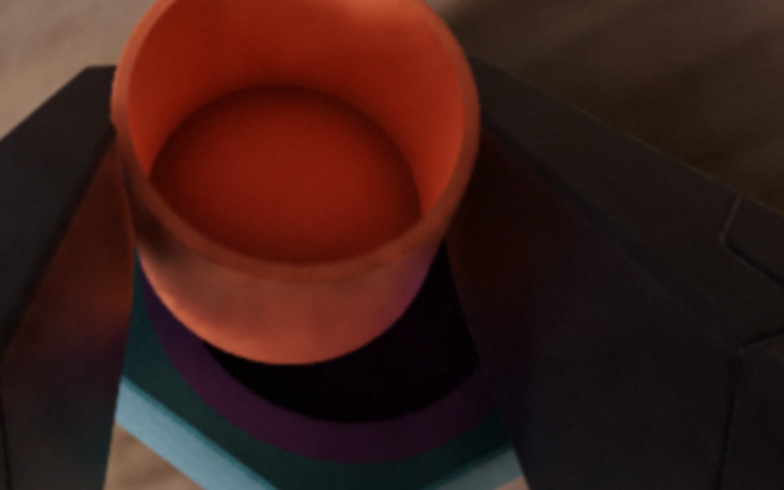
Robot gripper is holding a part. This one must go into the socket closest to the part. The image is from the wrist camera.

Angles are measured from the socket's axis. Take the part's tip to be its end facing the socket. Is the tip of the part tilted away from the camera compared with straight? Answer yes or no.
yes
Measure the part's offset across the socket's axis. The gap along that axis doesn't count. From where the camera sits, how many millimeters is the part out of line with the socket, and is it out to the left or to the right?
5.8 mm, to the left
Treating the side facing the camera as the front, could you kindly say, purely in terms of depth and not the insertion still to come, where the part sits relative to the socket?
Behind it
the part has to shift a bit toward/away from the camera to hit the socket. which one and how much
toward, 1.6 mm
